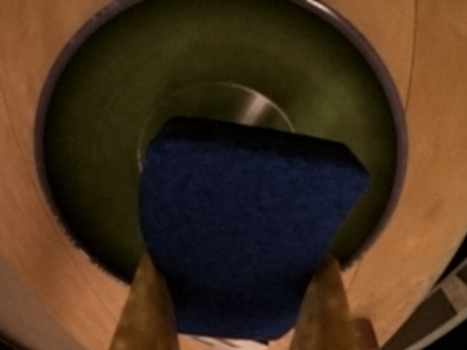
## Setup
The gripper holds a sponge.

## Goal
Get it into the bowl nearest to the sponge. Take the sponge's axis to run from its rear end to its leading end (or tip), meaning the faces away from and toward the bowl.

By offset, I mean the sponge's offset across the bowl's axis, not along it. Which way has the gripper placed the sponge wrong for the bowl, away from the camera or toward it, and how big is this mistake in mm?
Away from the camera, 7.4 mm.
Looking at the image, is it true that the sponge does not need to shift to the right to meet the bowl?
Yes
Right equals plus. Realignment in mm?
-13.4 mm
